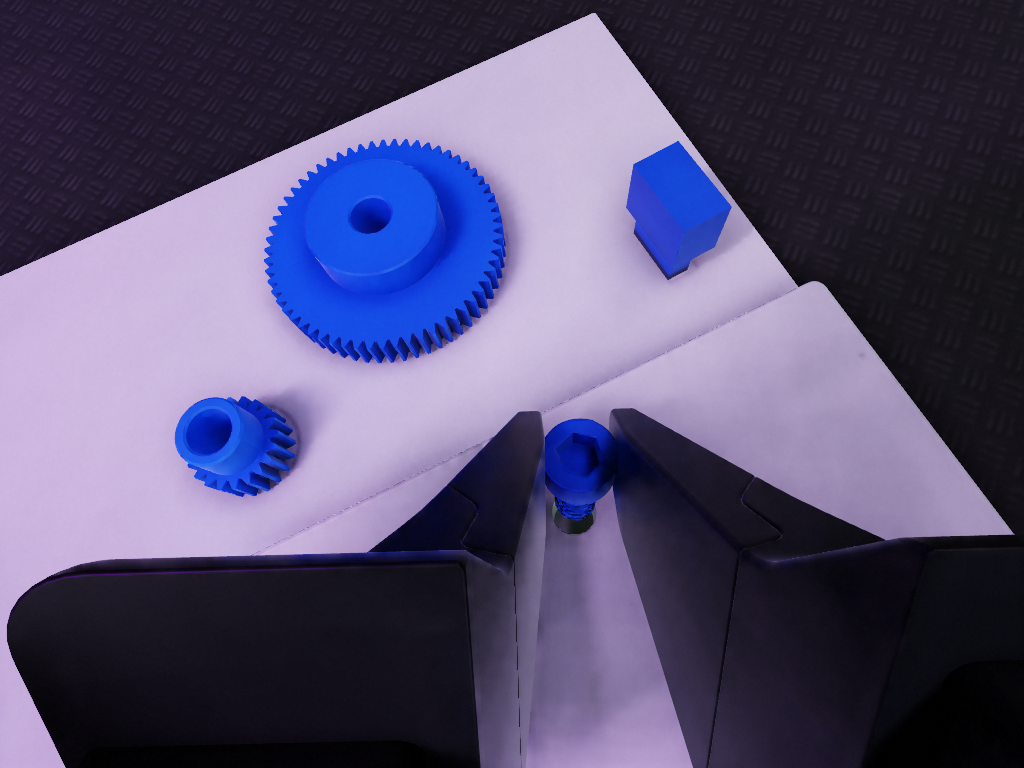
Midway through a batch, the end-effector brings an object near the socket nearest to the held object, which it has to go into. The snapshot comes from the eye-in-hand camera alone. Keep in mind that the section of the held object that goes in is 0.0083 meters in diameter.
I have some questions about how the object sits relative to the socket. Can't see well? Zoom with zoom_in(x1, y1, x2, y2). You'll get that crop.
zoom_in(520, 420, 650, 550)
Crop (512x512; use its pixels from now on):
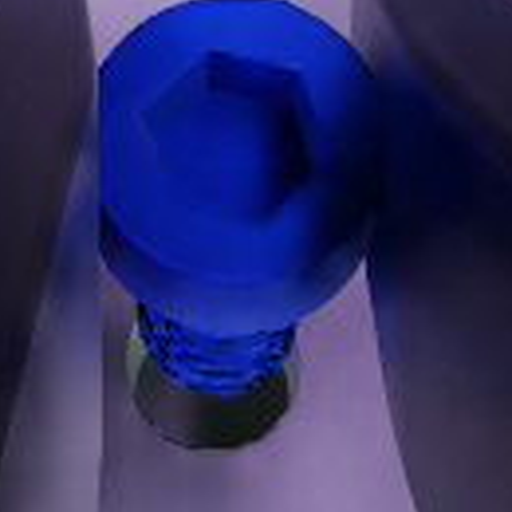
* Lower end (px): [217, 316]
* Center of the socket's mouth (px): [212, 362]
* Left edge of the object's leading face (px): [135, 317]
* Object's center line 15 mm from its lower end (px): [222, 232]
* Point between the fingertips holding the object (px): [187, 72]
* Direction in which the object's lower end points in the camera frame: [0.07, 0.43, 0.90]
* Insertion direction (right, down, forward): [0.09, 0.33, 0.94]
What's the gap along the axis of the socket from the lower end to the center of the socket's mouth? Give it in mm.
Unclear from nearly end-on: roughly 0 to 12 mm. A look from the side would settle it.
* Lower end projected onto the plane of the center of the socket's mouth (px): [216, 327]
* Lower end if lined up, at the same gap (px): [213, 353]
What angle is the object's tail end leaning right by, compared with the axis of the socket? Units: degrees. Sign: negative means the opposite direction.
1
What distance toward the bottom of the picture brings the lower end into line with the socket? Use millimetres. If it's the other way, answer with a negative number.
2
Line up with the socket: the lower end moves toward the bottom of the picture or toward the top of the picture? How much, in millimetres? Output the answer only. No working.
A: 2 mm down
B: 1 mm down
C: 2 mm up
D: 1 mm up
A
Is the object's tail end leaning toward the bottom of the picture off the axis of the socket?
No
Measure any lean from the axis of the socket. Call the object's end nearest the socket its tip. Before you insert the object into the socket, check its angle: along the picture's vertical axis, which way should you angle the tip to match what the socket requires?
Up
